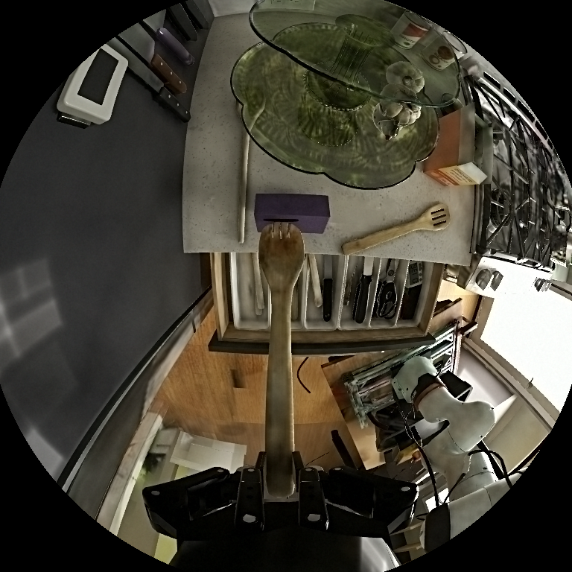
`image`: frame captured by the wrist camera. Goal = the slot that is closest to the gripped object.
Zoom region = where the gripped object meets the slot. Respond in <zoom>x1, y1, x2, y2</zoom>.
<zoom>200, 180, 360, 340</zoom>
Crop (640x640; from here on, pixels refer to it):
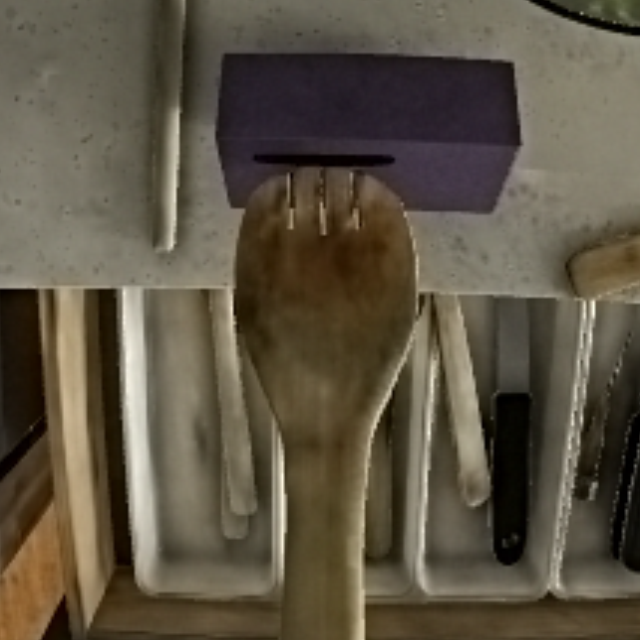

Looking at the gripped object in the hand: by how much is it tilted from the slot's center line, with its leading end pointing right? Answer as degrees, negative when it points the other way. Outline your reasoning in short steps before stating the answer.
Leading end at (323, 168)
50 mm back along its center line: (321, 279)
If it were straight, that would be at (320, 307)
The difference has a component of 0.8 px right
At about 3.32 px/mm, that's 0.8 / 3.32 = 0.2 mm
Its tail end leans asin(0.2 / 50) = 0° that way
Answer: 0

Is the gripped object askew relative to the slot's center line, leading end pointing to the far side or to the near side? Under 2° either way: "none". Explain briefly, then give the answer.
If it were straight, the gripped object would be seen about 60° from end-on
It's seen about 41° from end-on
Its tail end leans 60 - 41 = 19° to the near side, so its leading end points to the far side
Answer: Far side

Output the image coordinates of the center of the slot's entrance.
(323, 160)

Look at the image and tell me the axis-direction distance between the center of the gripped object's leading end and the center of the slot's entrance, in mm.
3.2

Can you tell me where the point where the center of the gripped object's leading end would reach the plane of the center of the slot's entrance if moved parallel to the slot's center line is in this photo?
(323, 160)
